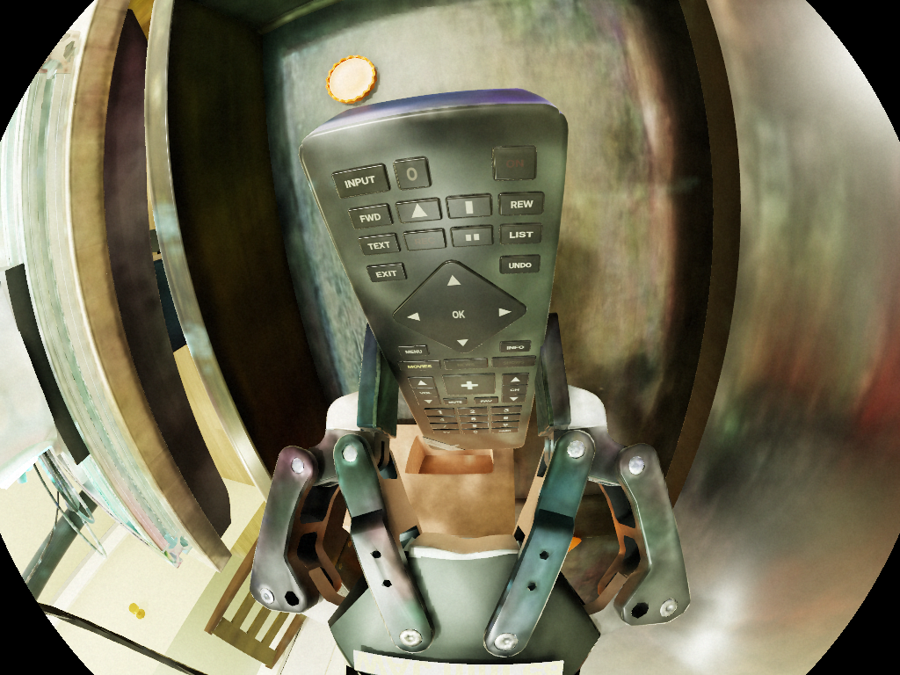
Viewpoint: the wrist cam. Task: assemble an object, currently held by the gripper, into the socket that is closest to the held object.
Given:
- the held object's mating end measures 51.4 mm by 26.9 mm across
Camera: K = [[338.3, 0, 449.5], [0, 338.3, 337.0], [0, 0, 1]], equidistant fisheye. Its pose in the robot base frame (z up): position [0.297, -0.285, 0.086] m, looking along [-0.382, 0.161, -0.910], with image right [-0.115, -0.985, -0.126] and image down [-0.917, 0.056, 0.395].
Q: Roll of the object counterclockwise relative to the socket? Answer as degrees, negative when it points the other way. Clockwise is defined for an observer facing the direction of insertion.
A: 1
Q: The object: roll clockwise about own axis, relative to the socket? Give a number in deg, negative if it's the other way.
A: -1
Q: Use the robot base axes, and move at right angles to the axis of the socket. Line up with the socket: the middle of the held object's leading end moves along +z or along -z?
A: +z
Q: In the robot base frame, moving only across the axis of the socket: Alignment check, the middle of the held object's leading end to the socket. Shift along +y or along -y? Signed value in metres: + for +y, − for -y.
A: 0.018
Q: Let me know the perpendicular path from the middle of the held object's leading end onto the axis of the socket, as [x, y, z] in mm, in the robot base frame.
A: [-0.7, 18.3, 2.4]
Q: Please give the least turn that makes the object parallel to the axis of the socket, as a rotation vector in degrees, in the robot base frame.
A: [-1, 12, 2]
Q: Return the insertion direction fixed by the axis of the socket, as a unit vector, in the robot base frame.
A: [-0.96, 0.00, -0.29]
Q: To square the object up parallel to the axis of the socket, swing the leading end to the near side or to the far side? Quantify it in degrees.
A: 13° to the near side
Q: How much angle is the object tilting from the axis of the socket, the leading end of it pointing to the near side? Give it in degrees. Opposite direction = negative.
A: -13
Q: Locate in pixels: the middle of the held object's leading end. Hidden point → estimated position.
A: [476, 428]
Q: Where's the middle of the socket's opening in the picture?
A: [450, 453]
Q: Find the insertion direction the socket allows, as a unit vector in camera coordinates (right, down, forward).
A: [0.15, 0.76, 0.63]
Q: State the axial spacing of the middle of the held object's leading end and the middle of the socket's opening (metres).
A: 0.024
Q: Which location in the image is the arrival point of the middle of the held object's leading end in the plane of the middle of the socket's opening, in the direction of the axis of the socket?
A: [479, 450]
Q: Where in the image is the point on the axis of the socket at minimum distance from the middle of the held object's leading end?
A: [443, 432]
